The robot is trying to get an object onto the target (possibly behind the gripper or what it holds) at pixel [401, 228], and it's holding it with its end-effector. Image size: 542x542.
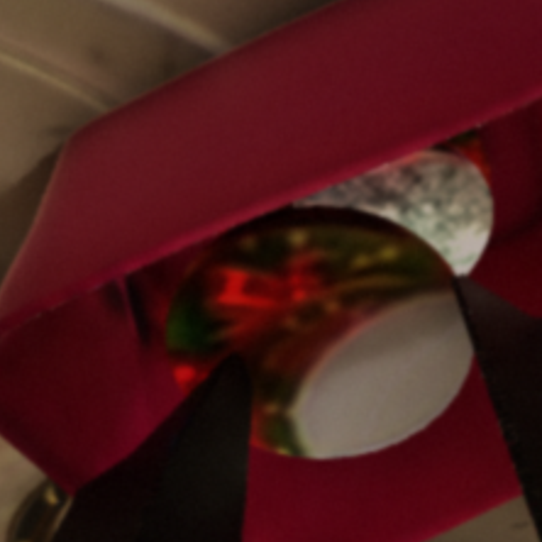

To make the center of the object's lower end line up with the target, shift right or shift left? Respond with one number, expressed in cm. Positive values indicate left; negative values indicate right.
-2.26
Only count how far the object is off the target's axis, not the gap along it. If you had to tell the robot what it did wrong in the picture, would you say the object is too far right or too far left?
I'd say it's too far left.
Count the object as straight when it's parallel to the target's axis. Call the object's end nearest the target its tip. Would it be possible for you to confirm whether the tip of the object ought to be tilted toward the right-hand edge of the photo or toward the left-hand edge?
It ought to be tilted toward the left-hand edge.
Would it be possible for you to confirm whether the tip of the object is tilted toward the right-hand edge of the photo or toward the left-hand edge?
It is tilted toward the right-hand edge.
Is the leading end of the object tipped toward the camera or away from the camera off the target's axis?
away
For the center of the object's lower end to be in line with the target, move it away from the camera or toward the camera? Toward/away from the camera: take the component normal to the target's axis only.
away
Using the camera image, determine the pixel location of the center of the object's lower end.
[319, 335]
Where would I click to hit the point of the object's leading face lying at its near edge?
[269, 210]
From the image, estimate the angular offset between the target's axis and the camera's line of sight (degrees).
43
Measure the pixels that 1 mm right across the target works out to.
4.5
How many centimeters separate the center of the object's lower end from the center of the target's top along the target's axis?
2.81 cm
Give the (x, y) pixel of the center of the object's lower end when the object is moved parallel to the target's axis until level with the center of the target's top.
[292, 234]
